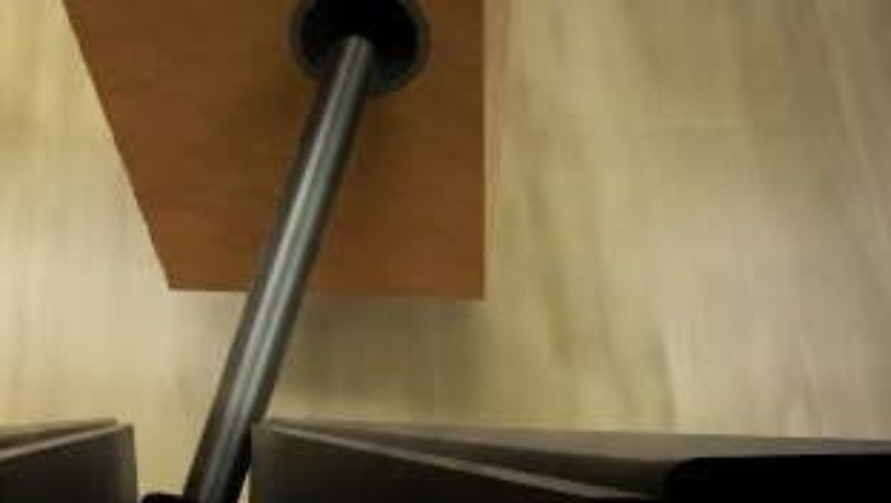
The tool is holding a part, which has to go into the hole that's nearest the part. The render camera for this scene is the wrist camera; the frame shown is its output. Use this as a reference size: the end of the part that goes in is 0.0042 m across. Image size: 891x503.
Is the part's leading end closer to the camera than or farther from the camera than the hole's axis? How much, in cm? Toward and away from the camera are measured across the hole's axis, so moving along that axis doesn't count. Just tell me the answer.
closer, 0.03 cm
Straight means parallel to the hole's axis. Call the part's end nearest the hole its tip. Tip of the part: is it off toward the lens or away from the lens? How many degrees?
Toward the lens, 19°
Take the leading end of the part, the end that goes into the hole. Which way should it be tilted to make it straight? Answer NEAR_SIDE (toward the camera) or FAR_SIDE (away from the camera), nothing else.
FAR_SIDE
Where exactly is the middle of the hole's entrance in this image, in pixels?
(358, 40)
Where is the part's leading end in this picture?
(357, 46)
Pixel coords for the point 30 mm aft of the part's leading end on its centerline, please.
(251, 371)
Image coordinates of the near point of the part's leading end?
(359, 31)
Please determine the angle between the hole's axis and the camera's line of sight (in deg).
37 degrees
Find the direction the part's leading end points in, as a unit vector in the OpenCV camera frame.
[0.30, -0.93, 0.22]
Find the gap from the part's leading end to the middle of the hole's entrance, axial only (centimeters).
0.11 cm
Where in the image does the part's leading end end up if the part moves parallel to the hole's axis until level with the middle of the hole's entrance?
(358, 38)
